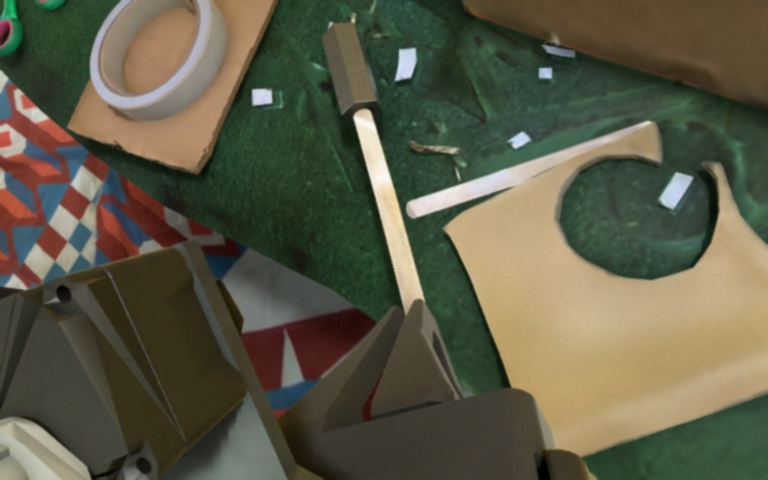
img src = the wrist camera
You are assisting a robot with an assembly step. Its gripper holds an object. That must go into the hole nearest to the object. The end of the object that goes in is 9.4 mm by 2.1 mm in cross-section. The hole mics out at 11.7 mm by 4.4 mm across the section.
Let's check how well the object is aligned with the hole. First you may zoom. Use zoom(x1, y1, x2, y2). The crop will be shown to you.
zoom(320, 70, 420, 170)
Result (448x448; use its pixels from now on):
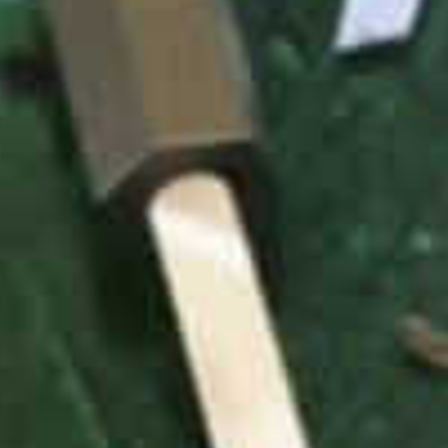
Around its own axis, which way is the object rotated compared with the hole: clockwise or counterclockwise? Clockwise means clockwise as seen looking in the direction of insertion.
clockwise
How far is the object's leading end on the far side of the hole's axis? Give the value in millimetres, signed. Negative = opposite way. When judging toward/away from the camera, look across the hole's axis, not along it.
-5.7
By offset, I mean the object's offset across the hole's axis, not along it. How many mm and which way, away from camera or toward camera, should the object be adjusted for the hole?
5.7 mm away from the camera.
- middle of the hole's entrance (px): (191, 194)
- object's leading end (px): (184, 183)
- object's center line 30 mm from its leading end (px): (248, 420)
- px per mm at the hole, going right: 9.0
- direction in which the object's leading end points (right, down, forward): [-0.24, -0.91, 0.33]
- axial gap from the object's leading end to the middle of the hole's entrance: 2.2 mm
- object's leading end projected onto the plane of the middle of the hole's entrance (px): (180, 166)
